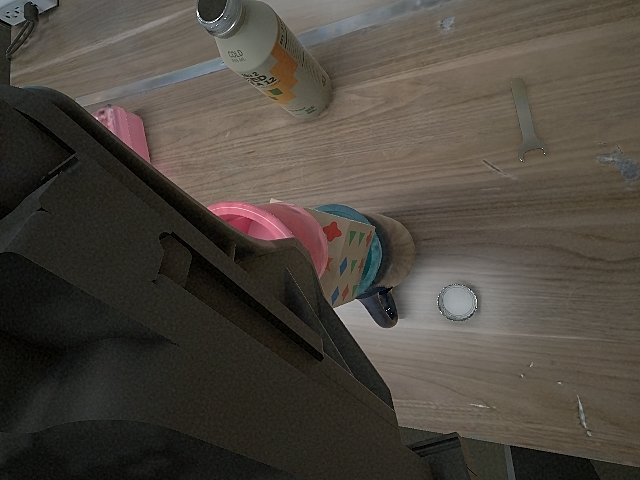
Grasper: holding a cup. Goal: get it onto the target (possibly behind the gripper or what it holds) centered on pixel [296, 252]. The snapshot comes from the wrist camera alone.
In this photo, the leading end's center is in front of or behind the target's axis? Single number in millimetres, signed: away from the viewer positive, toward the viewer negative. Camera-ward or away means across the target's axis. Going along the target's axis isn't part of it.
-1

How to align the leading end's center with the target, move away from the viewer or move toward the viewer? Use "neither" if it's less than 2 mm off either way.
neither

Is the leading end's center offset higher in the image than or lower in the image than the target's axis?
higher

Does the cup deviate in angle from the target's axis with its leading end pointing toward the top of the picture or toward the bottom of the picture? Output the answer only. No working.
up

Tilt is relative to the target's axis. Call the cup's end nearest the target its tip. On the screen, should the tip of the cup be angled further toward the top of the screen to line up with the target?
No

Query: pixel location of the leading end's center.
(286, 246)

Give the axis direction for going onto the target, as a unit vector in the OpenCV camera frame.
[0.40, 0.03, 0.92]

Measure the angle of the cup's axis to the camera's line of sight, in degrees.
34

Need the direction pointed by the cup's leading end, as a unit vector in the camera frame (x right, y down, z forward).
[0.38, -0.29, 0.88]

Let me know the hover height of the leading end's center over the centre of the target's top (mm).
15

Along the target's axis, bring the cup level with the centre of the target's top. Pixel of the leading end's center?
(297, 247)

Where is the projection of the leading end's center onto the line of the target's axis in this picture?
(284, 252)

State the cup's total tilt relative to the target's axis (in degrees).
19

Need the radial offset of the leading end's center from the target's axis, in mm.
4
